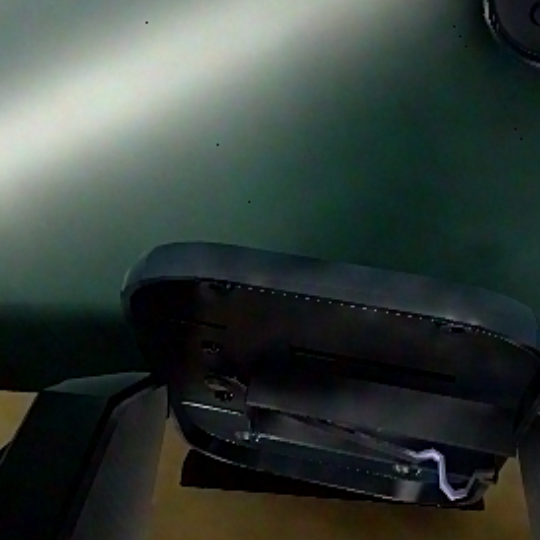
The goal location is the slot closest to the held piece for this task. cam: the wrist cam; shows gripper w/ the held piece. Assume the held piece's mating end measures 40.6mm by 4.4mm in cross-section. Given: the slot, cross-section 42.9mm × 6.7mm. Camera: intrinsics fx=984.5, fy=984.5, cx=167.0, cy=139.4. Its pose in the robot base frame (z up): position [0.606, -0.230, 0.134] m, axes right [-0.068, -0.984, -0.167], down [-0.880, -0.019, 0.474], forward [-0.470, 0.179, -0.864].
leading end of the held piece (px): (325, 470)
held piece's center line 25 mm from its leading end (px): (327, 422)
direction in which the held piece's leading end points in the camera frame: [0.13, 0.52, 0.84]
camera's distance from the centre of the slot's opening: 15.3 cm
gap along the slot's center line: 1.2 mm
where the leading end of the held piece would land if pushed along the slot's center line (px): (325, 474)
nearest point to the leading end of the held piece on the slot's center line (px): (328, 472)
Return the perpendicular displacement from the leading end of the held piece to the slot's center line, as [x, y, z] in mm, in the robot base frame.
[-0.1, -0.5, 0.2]
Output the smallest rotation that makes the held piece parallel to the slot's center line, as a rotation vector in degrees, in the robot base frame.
[0, 15, 1]
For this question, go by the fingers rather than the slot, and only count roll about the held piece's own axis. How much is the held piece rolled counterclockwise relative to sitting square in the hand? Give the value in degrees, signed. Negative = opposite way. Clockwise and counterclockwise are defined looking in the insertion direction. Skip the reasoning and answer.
-8
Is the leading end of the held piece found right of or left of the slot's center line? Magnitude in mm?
0.5 mm left
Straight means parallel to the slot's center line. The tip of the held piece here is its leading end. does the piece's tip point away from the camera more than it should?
yes
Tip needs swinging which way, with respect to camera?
Toward the camera.
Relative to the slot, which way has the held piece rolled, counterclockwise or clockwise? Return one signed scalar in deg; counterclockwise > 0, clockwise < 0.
-7
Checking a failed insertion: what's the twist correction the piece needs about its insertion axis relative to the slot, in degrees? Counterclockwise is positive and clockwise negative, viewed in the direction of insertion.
7°
